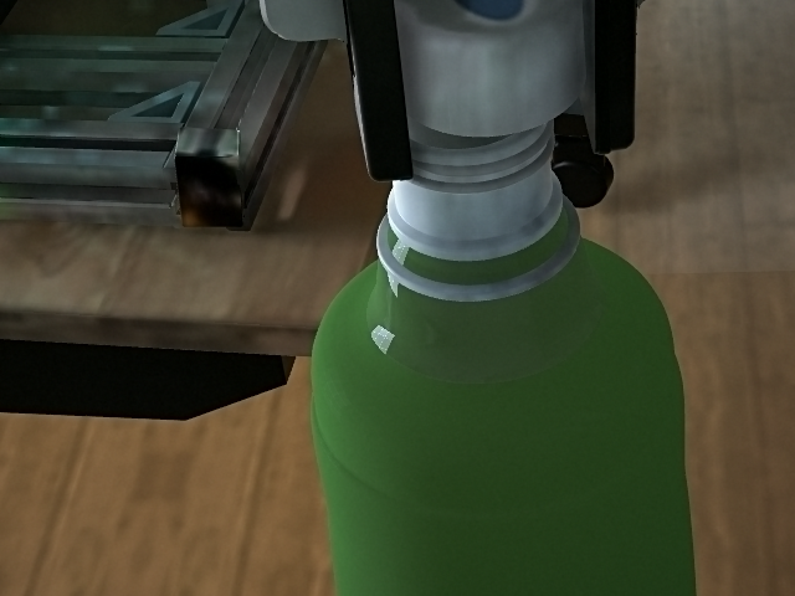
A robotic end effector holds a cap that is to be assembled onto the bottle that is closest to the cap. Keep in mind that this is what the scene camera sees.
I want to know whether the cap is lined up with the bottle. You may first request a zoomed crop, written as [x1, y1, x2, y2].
[310, 0, 660, 350]
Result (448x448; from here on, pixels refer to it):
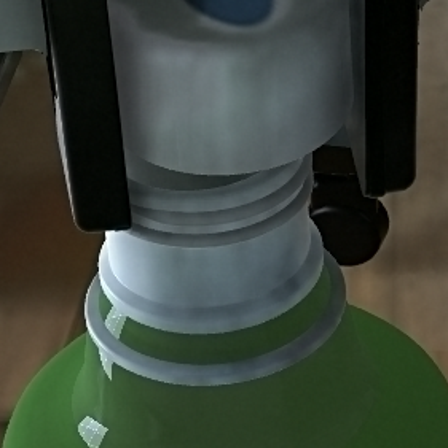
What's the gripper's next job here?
Tilt the cap's tail end 3° farther from the camera, pivoting on its leading end. Shift the cap 4.3 mm left and 1.4 mm farther from the camera. Then guide it straight on.
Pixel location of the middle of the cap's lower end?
[229, 100]
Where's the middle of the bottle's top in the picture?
[197, 137]
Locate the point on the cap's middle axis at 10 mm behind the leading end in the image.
[223, 31]
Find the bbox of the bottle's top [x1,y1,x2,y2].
[94, 81, 303, 197]
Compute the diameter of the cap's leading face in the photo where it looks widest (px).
247
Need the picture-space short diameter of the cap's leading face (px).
143
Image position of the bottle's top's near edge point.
[202, 197]
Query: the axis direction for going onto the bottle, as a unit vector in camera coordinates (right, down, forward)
[0.10, 0.77, 0.63]
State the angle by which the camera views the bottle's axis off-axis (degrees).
57
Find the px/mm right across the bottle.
8.1
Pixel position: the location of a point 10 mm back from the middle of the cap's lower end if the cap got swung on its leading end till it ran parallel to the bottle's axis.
[223, 29]
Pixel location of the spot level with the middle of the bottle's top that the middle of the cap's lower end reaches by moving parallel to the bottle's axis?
[232, 140]
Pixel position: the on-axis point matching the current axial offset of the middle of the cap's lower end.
[193, 98]
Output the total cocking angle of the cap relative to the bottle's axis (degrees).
3
